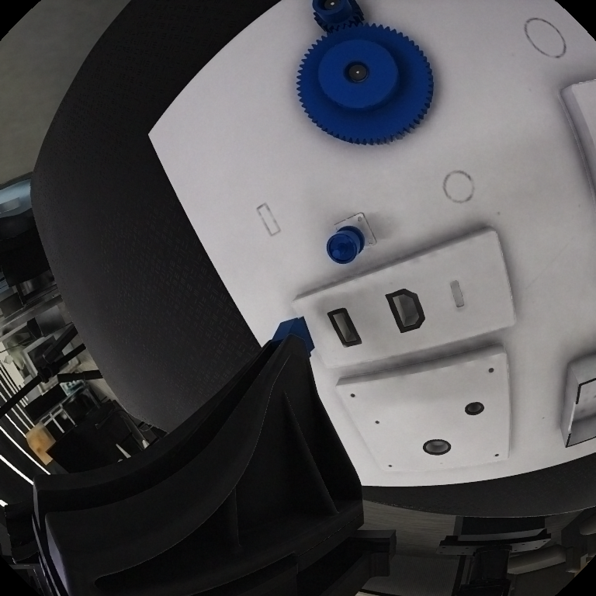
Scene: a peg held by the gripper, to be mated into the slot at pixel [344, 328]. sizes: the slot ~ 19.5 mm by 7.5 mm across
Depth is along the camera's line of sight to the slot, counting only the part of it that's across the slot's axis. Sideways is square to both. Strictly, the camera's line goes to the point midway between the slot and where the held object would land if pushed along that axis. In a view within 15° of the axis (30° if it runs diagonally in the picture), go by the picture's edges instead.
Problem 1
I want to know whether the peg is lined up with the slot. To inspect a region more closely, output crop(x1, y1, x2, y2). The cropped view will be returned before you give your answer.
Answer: crop(260, 270, 390, 400)
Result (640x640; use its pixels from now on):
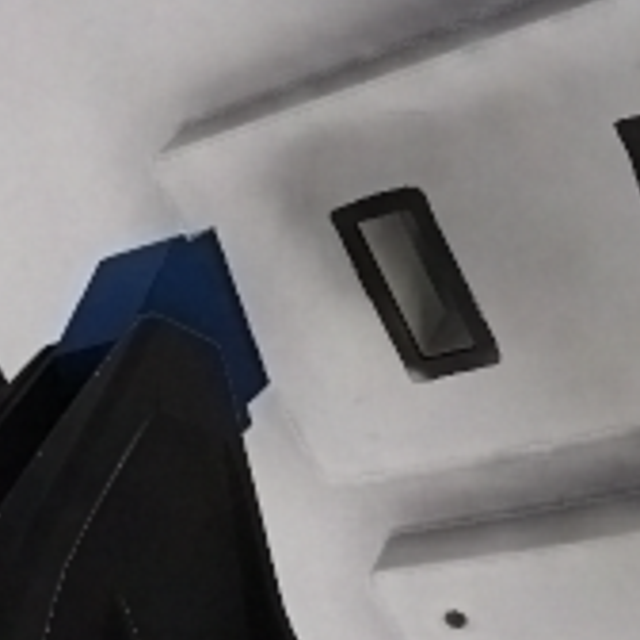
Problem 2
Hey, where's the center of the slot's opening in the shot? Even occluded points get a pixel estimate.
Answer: (415, 287)
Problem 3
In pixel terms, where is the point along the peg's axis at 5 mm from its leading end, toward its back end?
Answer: (198, 327)
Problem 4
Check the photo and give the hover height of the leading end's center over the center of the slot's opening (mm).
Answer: 14.6
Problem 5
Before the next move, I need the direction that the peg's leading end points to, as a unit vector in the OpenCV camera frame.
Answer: [0.42, -0.18, 0.89]
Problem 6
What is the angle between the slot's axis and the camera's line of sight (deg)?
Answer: 36.3
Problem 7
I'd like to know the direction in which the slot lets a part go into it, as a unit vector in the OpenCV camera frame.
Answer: [0.42, -0.43, 0.80]
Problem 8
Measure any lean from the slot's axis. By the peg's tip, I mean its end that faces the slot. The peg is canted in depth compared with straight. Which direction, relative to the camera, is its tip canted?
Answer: Away from the camera
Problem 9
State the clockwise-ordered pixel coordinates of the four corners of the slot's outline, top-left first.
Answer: (352, 224), (409, 207), (477, 349), (421, 362)
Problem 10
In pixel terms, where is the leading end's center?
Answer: (217, 313)
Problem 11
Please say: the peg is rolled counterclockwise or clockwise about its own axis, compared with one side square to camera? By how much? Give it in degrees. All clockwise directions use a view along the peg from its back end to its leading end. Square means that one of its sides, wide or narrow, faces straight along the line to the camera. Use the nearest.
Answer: 19.1 deg clockwise
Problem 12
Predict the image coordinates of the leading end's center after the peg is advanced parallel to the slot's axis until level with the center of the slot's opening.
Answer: (267, 246)
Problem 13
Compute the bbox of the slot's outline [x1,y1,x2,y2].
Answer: [352, 207, 477, 362]
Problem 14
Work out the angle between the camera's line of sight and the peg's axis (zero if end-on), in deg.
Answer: 29.7
